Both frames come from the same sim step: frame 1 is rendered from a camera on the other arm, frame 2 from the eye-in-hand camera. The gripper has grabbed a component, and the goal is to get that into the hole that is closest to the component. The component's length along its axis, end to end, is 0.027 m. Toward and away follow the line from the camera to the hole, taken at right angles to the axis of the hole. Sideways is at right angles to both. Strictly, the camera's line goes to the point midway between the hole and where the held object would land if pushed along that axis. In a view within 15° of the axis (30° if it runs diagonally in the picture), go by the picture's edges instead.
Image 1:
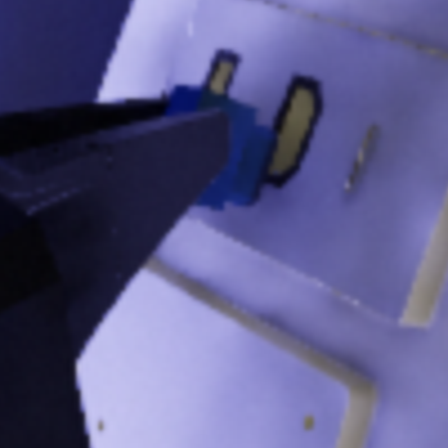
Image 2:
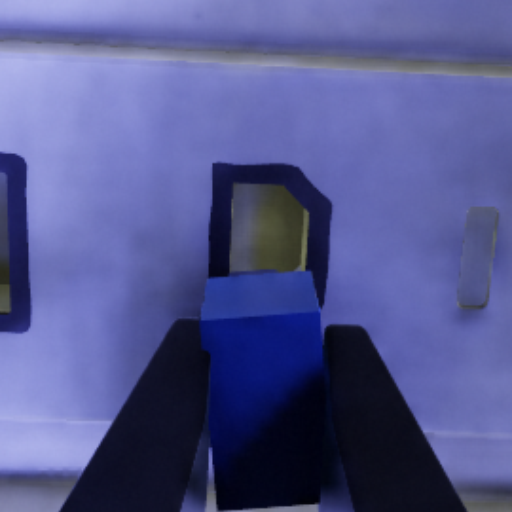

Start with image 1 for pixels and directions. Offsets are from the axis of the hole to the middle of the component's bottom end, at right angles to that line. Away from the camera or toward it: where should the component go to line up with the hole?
Toward it

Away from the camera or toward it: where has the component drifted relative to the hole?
Away from it

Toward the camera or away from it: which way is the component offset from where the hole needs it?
Away

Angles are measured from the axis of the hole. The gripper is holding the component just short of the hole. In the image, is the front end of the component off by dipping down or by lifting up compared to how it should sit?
down

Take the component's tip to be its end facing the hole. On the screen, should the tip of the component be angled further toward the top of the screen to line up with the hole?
Yes

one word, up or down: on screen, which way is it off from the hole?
down
